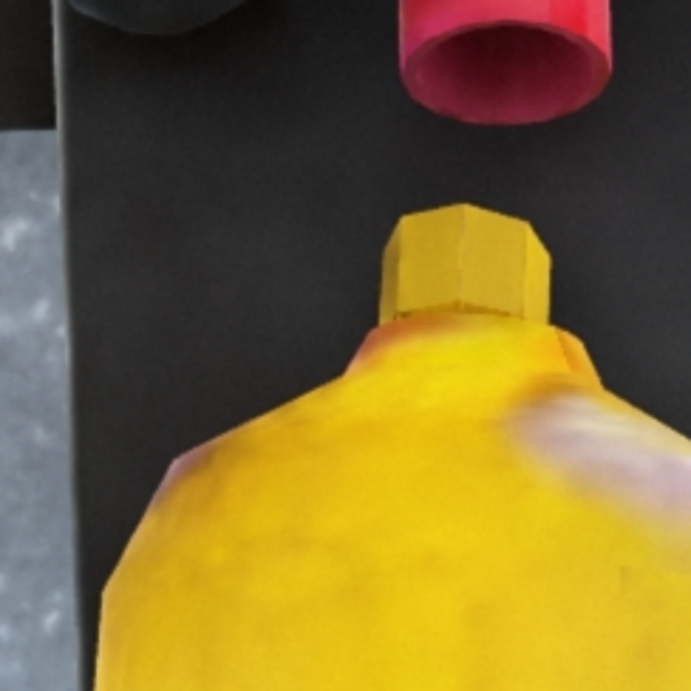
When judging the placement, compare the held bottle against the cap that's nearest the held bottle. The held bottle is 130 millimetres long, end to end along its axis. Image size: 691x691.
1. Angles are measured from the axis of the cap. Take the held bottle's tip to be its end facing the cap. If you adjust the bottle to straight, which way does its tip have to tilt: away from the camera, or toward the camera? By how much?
Toward the camera, 12 degrees
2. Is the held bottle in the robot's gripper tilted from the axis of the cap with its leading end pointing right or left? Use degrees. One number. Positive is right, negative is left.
3
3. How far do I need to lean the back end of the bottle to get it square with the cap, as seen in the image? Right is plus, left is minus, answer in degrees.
3°
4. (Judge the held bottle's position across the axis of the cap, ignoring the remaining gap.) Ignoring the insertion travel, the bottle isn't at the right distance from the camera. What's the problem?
It's too close to the camera.
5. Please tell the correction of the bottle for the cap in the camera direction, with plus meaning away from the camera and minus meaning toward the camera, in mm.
+3 mm
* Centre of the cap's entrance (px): (505, 75)
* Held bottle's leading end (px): (467, 253)
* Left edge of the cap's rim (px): (416, 74)
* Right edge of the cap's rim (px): (594, 76)
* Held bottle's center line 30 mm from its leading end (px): (451, 567)
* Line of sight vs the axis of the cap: 63°
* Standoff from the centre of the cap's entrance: 18 mm
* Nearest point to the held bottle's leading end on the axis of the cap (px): (507, 265)
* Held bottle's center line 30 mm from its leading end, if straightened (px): (469, 578)
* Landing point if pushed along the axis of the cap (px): (465, 58)
